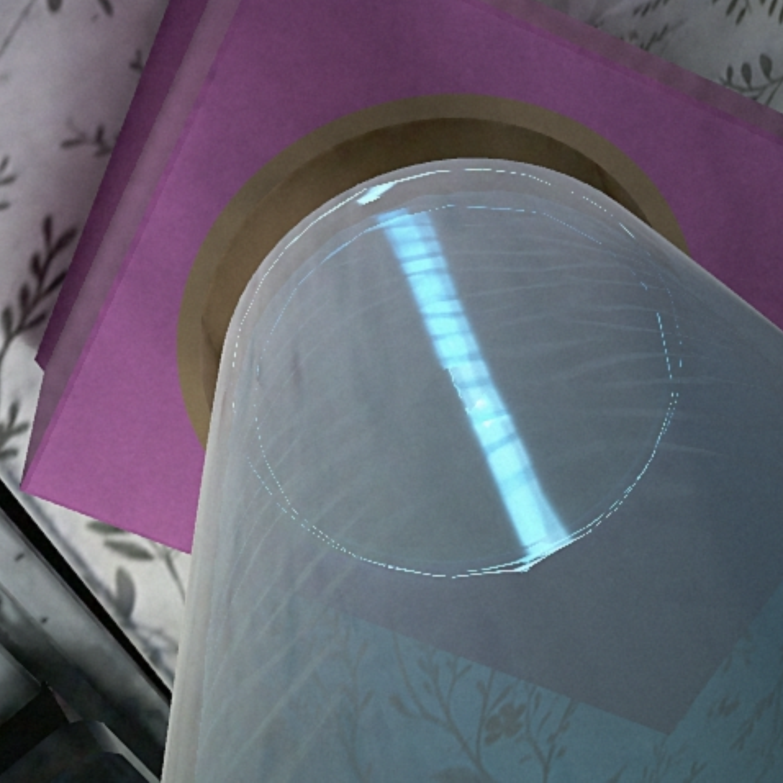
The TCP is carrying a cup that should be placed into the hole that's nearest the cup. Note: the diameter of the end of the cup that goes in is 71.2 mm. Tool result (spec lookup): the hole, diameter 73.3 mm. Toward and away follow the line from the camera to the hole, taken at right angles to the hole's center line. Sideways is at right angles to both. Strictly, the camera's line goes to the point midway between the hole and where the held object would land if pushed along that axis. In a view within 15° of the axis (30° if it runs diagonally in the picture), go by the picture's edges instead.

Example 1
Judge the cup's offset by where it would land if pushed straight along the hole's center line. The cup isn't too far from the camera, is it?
No, it isn't.

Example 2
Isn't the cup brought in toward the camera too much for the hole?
Yes
